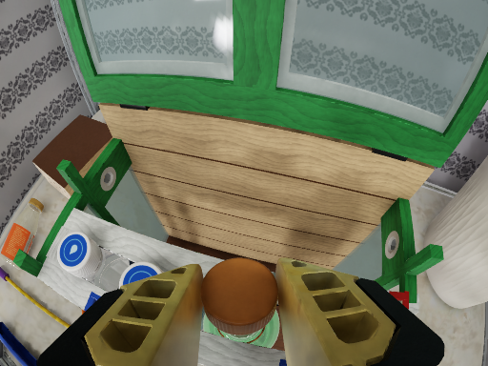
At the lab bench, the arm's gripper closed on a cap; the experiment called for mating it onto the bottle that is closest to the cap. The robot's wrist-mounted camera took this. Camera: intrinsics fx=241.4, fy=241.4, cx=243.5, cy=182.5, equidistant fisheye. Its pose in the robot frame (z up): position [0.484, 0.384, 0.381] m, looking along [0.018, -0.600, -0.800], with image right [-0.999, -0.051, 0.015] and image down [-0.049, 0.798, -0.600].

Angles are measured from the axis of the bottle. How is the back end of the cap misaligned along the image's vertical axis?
Tilted up

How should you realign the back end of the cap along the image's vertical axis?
Tilt it down

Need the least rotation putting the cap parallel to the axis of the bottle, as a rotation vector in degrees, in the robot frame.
[-15, -2, 0]

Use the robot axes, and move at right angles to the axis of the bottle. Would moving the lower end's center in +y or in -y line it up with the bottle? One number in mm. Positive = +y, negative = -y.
+4.6

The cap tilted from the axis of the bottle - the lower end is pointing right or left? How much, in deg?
1 degree right

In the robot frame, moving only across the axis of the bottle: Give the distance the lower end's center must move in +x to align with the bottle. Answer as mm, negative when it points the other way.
-0.8

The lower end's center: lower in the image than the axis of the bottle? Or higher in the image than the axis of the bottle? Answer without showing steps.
Higher
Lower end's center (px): [239, 301]
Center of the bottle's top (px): [240, 319]
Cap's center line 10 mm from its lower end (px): [239, 291]
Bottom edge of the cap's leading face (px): [239, 335]
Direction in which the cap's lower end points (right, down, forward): [0.00, 0.79, 0.62]
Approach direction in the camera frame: [-0.01, 0.60, 0.80]

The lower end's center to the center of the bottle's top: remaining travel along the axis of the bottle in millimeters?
Unclear when looking along the axis: probably 30 to 45 mm. A look from the side would help.
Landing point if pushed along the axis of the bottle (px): [239, 310]
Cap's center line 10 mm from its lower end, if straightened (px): [239, 297]
